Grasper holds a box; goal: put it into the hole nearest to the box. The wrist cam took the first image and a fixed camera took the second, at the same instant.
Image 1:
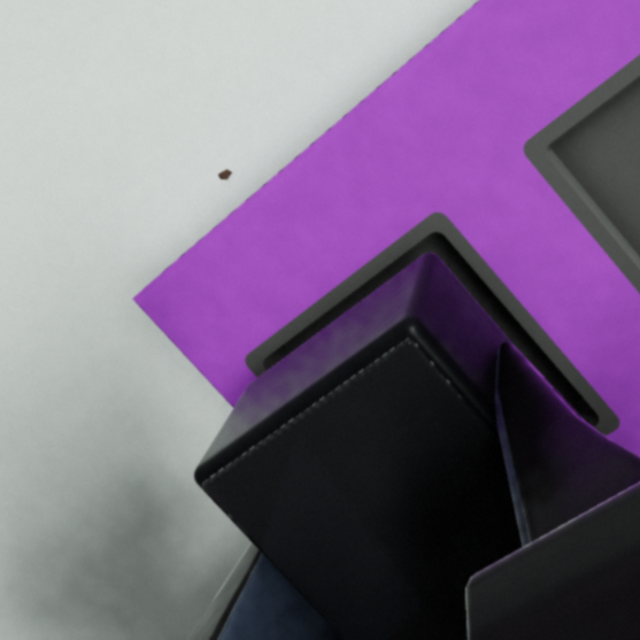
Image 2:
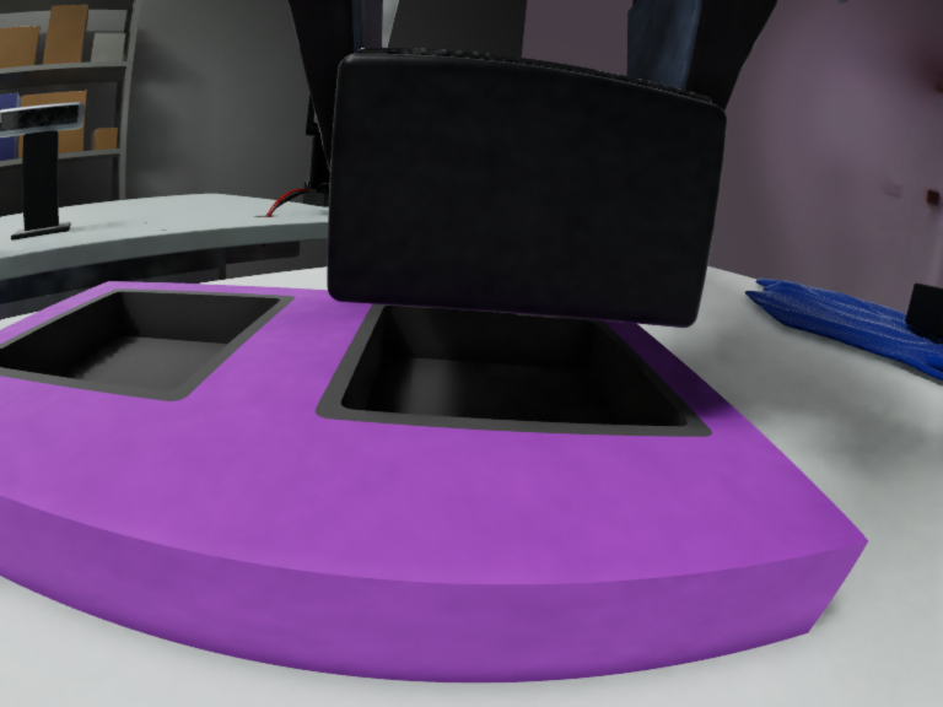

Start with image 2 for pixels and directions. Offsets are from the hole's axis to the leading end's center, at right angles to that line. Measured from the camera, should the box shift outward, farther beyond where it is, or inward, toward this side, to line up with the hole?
Outward
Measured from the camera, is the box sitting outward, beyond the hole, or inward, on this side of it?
Inward
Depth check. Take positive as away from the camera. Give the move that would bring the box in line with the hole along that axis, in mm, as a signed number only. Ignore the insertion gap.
+2.7
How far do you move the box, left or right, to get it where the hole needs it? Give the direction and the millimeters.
2.2 mm right
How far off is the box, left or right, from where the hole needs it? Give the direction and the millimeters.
2.2 mm left
